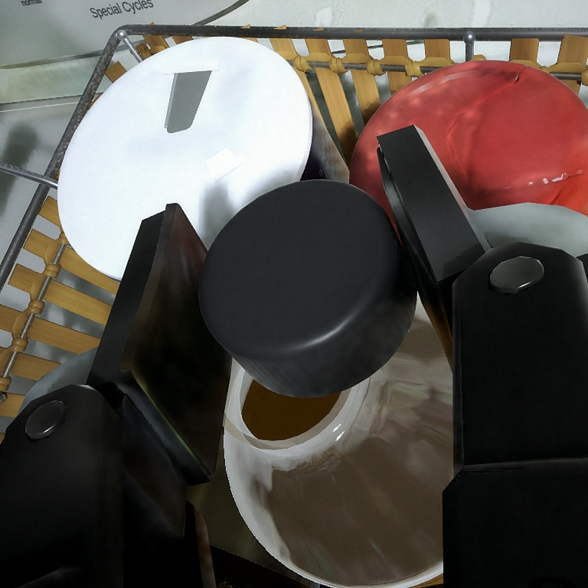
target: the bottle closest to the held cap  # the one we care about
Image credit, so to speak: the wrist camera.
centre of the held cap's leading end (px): [322, 307]
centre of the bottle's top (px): [278, 368]
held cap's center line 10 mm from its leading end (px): [299, 272]
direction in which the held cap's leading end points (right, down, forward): [0.35, 0.51, 0.79]
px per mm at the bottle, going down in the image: 5.9
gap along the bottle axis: 7.7 mm
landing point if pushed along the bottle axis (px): [336, 324]

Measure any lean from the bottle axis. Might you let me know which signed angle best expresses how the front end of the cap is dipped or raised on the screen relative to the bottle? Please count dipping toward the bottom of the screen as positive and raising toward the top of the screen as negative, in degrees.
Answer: +9°

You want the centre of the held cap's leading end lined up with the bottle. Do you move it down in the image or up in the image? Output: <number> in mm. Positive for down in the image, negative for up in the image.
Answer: 6.4

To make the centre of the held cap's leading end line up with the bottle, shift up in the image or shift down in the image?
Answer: down
